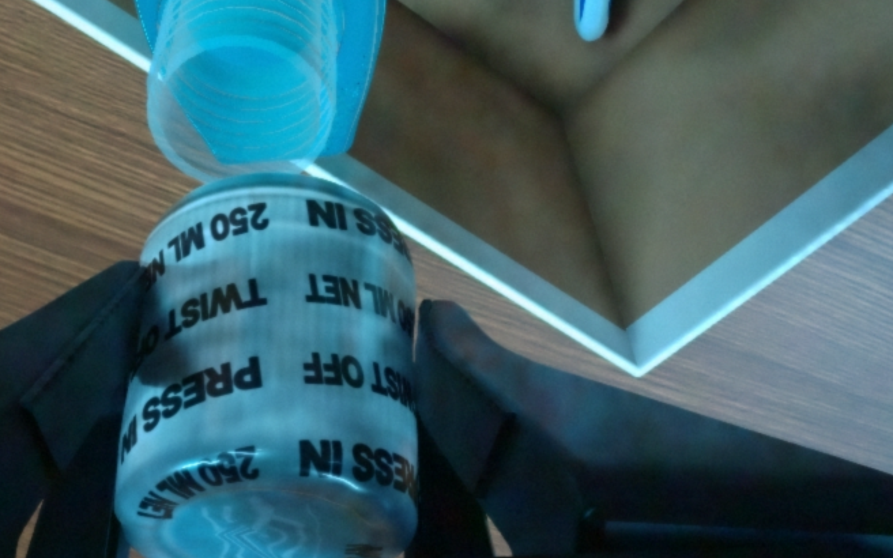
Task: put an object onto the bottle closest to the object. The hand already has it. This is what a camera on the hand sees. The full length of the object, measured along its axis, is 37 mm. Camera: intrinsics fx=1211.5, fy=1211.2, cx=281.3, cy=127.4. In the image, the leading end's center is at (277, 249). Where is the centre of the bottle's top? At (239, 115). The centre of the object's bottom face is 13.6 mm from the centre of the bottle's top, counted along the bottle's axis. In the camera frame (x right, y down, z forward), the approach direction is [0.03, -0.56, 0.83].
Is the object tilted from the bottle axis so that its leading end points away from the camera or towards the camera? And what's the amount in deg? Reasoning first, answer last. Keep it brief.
If it were straight, the object would be seen about 40° from end-on
It's seen about 53° from end-on
Its back end leans 53 - 40 = 13° away from the camera, so its leading end points towards the camera
=> 13 degrees towards

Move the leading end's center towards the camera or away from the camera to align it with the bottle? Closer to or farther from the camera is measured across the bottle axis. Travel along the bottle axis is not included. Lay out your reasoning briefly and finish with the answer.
Leading end at (277, 249), bottle at (239, 115)
Gap along the axis ≈ 13.6 mm
Pushed straight on, it lands at (281, 183)
Its miss has a component of 63.9 px away from the camera
Scale that way ≈ 6.33 px/mm
Offset = 63.9 / 6.33 = 10.1 mm
=> Towards

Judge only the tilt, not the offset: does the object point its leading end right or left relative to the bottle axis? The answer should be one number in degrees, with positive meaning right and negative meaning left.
-1

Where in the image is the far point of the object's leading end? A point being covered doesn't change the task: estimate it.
(269, 321)

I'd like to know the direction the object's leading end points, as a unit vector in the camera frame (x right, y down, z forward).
[0.03, -0.74, 0.67]

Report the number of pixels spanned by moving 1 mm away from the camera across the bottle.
6.6

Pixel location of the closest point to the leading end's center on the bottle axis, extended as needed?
(232, 179)
